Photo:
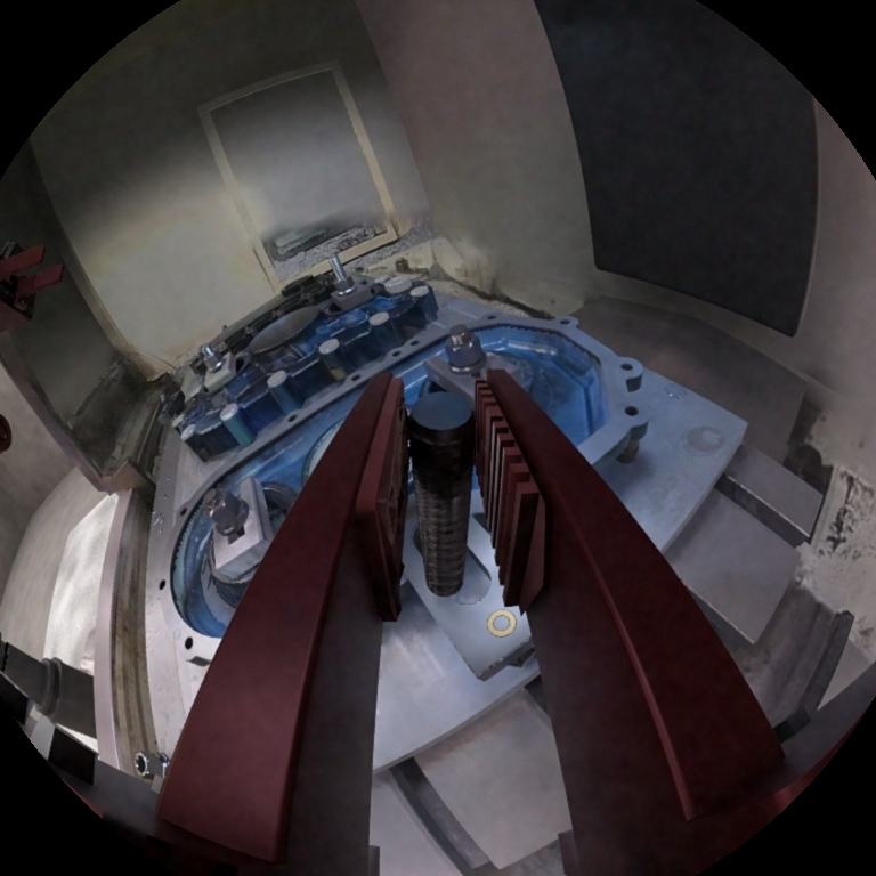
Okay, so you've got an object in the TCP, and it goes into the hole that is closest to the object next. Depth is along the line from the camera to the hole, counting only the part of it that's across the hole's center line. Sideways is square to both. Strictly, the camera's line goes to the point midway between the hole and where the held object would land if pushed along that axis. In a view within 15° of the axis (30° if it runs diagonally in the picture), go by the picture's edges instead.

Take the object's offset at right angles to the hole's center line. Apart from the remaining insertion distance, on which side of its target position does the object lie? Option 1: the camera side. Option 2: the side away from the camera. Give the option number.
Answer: 1
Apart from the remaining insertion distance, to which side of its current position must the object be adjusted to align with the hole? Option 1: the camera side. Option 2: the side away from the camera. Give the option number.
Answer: 2
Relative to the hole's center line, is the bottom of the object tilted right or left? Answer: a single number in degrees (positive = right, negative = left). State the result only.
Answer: -13
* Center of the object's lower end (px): (444, 579)
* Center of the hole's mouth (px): (449, 557)
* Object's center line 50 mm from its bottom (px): (443, 508)
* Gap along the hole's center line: 7.6 mm
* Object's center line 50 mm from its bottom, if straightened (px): (398, 512)
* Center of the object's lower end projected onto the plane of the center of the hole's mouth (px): (449, 586)
